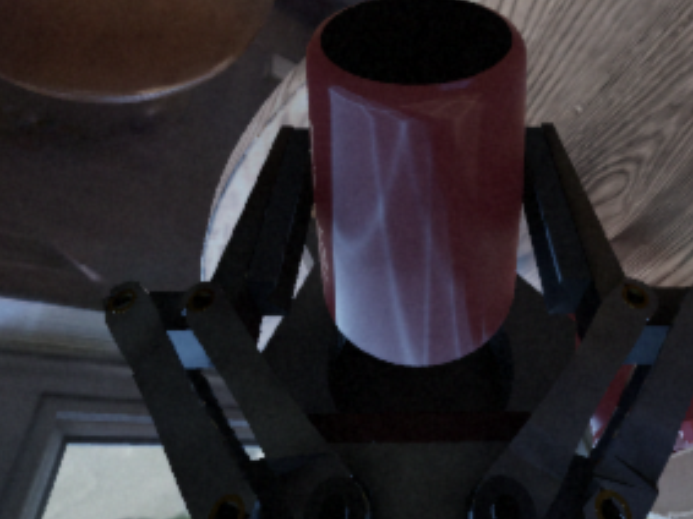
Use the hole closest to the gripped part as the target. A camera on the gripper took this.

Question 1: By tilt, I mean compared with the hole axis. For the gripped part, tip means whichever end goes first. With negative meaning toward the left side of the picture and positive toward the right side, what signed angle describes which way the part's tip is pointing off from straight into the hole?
+3°
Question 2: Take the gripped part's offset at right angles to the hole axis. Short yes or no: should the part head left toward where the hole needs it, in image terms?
No
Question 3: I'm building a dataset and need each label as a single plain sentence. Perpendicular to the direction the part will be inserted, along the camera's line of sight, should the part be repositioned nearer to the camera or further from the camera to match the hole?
It should be repositioned nearer to the camera.
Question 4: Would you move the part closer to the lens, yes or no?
Yes
